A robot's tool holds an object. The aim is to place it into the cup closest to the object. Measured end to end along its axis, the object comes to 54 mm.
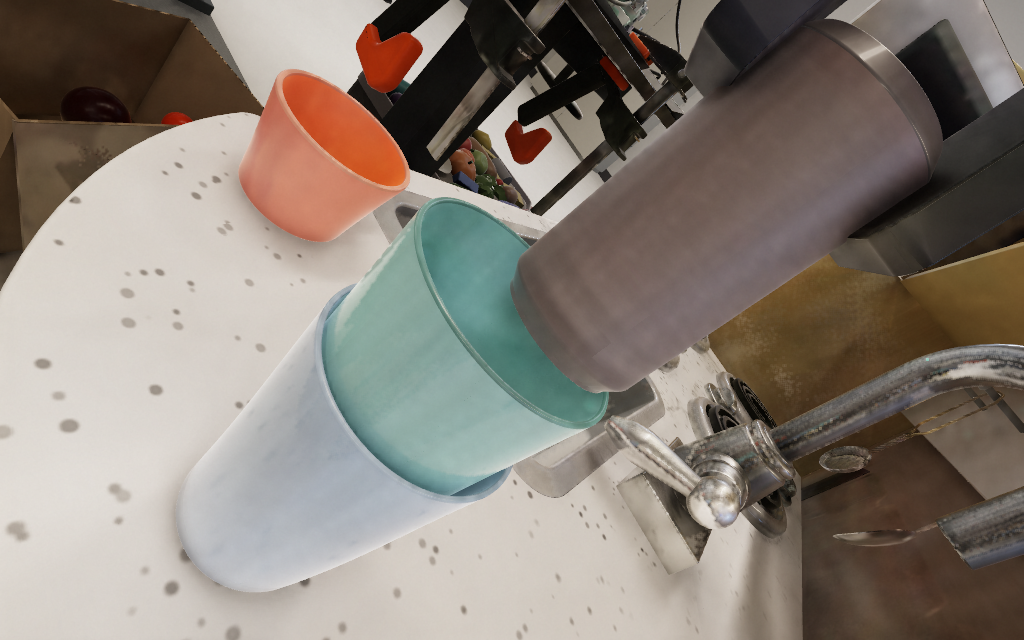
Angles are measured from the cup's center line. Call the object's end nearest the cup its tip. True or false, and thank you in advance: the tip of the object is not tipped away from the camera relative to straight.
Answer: True
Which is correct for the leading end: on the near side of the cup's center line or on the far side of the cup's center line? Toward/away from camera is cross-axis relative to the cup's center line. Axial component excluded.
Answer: near side
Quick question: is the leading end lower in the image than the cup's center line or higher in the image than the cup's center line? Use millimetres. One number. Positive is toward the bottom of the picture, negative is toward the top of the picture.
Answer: 7.5
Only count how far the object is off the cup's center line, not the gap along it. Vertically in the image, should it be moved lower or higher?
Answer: Higher
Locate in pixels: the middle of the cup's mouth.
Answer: [522, 305]
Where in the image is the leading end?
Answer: [558, 332]
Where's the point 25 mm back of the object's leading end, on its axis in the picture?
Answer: [684, 236]
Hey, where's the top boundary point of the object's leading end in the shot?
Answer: [512, 274]
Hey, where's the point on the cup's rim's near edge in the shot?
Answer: [466, 339]
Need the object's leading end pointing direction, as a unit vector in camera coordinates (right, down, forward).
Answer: [-0.73, 0.59, 0.35]
